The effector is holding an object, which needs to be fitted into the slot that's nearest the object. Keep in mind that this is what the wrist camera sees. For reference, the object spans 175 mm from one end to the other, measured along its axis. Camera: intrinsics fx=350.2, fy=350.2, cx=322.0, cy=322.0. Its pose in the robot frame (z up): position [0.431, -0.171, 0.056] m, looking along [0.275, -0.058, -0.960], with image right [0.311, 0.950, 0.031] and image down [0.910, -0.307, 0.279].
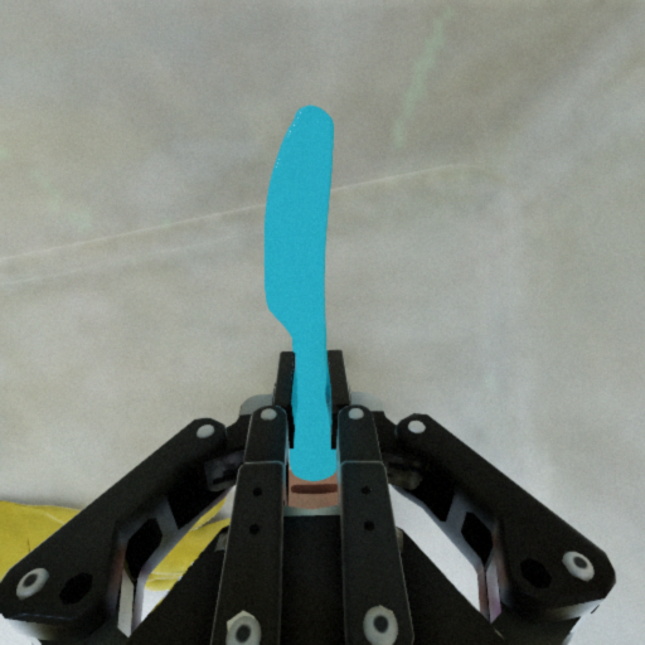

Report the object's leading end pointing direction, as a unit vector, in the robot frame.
[0.93, -0.28, -0.24]
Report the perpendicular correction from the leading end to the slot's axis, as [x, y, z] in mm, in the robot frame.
[0.2, 0.6, 3.1]
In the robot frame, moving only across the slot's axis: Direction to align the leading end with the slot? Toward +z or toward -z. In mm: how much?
3.1 mm +z
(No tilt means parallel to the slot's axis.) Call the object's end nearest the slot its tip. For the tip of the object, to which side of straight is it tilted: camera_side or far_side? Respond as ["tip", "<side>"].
["tip", "far_side"]
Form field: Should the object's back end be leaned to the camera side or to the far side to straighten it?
The back end should be leaned 14° to the far side.
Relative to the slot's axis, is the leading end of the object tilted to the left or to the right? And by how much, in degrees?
0 degrees
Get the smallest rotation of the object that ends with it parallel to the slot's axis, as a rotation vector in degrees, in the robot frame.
[-4, -13, 0]
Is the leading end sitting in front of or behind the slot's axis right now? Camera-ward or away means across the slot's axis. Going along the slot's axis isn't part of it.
behind
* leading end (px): (314, 477)
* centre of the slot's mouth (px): (315, 489)
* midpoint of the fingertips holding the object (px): (312, 368)
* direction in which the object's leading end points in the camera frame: [0.01, 0.87, 0.50]
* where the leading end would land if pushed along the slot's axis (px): (314, 485)
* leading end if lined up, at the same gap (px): (315, 481)
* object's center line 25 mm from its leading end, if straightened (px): (313, 438)
